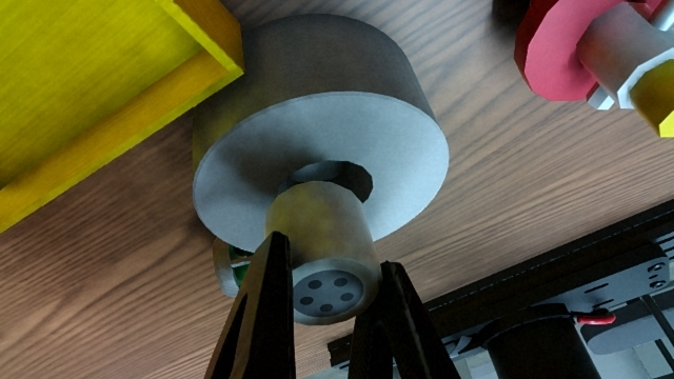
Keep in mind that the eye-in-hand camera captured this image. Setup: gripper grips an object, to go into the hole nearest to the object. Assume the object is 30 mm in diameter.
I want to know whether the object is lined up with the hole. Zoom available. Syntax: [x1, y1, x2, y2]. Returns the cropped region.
[160, 120, 400, 360]
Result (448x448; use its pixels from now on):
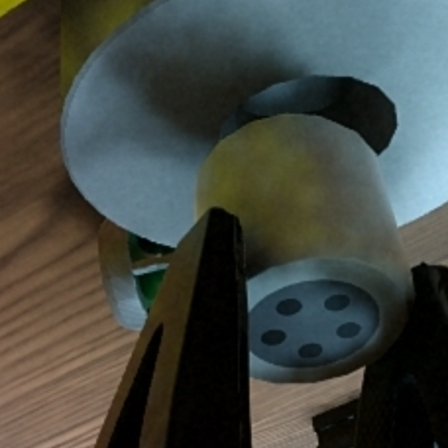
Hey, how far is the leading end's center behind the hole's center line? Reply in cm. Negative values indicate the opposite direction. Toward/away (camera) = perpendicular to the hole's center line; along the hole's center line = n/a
-0.5
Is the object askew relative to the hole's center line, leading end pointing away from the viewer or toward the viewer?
away
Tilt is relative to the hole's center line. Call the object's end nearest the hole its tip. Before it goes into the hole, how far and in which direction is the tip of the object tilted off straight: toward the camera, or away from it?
13° away from the camera
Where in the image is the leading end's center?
(287, 179)
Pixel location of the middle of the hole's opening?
(309, 136)
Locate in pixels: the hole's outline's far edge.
(318, 186)
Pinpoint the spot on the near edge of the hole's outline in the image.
(298, 77)
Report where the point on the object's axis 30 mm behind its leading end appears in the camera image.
(311, 326)
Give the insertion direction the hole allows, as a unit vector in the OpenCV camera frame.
[-0.19, -0.78, 0.60]
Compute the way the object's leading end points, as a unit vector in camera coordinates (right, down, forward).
[-0.15, -0.63, 0.77]
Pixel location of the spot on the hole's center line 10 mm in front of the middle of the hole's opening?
(319, 182)
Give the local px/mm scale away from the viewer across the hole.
3.4
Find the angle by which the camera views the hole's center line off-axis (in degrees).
53°
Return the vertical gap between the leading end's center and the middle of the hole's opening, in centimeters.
1.1 cm
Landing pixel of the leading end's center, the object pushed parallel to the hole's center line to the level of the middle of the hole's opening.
(276, 127)
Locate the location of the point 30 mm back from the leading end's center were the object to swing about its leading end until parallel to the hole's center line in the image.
(320, 350)
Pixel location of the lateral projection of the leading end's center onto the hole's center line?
(320, 187)
